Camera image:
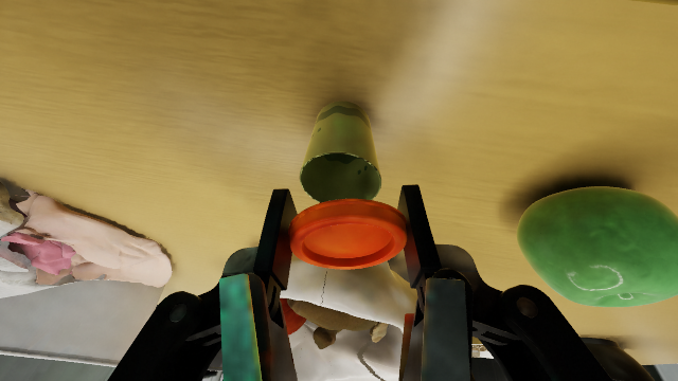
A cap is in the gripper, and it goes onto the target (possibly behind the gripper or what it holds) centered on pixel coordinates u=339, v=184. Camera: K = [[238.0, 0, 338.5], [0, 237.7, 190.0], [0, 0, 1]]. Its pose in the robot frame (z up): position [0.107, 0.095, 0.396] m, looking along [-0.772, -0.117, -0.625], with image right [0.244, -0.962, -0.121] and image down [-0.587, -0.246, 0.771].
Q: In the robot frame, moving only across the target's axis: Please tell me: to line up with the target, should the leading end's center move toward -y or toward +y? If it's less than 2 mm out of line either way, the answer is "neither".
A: +y
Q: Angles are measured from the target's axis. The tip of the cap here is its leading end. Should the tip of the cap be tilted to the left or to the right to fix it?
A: The tip should be tilted to the right.
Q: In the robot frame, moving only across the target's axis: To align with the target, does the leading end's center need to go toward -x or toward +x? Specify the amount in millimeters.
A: -x, 5.4 mm
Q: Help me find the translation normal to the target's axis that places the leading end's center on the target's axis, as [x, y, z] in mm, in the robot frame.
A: [-5.4, 6.3, 0.0]
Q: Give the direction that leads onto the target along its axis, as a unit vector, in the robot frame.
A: [0.00, 0.00, -1.00]
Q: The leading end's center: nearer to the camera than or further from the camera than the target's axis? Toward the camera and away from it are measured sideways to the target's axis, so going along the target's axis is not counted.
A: nearer
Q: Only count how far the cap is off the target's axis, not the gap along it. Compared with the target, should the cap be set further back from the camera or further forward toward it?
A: Further back
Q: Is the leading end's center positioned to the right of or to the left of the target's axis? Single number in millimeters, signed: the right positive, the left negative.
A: 7.2
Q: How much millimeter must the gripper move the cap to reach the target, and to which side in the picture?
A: 7.2 mm to the left
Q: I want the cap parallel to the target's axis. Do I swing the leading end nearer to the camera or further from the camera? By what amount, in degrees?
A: nearer, 1.1 degrees
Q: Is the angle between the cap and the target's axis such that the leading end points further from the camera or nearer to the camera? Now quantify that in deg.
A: further, 1.1 degrees
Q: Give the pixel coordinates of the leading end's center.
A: (347, 232)
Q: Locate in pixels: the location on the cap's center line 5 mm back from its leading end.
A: (348, 242)
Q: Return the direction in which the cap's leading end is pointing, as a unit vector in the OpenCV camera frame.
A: [-0.02, -0.77, 0.64]
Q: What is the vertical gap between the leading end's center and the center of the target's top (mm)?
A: 30.8 mm
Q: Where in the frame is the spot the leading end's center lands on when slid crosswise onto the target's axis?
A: (331, 234)
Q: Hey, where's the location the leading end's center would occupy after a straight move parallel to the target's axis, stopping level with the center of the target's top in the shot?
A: (353, 180)
